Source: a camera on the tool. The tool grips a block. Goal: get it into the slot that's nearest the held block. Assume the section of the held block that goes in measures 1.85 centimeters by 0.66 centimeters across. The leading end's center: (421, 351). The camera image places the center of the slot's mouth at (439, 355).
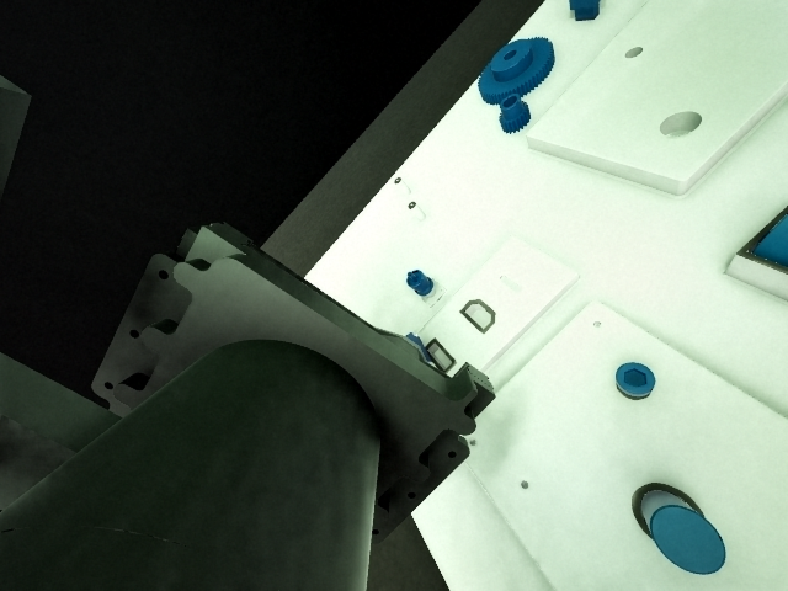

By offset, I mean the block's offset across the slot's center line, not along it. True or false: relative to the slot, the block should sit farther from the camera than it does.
False
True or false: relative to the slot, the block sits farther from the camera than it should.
True
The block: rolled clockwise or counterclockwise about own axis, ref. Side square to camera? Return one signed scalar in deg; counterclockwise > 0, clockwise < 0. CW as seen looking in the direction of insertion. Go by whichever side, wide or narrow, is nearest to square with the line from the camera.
32
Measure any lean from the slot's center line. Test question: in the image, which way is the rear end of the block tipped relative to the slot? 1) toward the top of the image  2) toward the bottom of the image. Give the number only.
2
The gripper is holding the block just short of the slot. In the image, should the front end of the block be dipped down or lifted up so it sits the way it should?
down
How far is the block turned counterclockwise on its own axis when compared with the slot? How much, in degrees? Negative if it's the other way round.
-16
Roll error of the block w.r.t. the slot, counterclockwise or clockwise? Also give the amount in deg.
Clockwise, 16°
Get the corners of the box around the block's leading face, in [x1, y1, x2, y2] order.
[411, 336, 432, 366]
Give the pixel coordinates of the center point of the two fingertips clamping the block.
(405, 349)
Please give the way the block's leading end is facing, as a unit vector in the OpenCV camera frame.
[0.57, 0.17, 0.80]
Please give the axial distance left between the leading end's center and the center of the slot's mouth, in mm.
6 mm
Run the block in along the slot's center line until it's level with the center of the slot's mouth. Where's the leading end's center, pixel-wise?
(426, 353)
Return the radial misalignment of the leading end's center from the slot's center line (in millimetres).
10 mm
